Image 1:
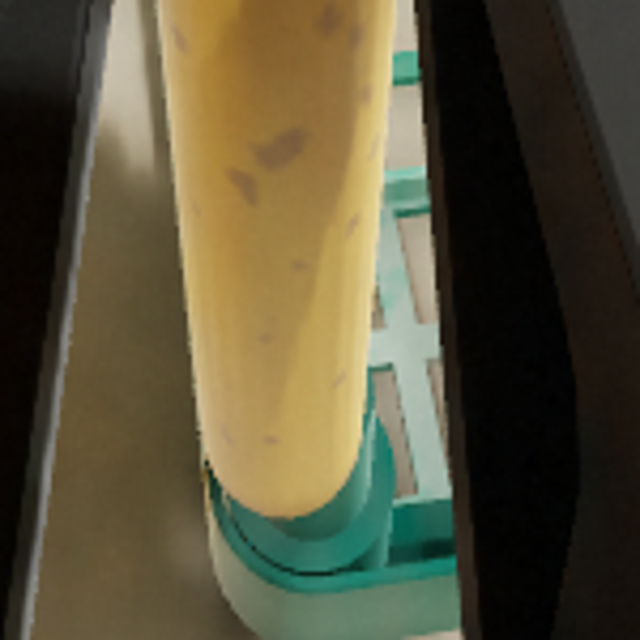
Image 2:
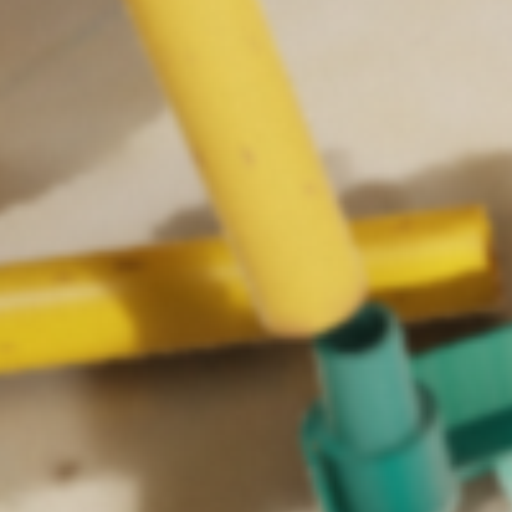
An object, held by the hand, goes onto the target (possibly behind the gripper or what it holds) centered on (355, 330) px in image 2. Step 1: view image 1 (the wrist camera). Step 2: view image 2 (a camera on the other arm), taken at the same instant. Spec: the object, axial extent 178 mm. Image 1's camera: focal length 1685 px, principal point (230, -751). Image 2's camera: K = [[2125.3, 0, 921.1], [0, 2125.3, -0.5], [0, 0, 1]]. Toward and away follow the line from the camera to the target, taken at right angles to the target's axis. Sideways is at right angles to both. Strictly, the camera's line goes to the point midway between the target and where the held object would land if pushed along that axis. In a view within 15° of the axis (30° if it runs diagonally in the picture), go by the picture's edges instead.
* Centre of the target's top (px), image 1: (313, 391)
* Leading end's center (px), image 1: (281, 421)
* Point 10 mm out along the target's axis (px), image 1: (315, 353)
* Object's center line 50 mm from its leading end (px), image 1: (279, 262)
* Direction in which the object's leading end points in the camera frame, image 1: [0.02, 0.77, 0.64]
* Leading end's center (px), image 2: (314, 298)
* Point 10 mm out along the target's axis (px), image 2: (345, 289)
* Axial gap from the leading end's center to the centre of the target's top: 5.9 mm
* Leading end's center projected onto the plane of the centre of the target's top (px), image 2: (320, 322)
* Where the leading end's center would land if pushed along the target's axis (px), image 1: (280, 443)

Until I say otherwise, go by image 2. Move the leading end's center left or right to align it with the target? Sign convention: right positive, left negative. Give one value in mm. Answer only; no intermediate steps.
+5.6

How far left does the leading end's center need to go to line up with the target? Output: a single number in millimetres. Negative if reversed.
-5.6

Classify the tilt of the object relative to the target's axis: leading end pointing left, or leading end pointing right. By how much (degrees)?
Right, 6.7 degrees

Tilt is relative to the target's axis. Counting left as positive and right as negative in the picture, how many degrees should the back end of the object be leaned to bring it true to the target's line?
-6.7°

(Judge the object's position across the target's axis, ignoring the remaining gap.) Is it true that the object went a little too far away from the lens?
Yes

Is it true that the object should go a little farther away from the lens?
No
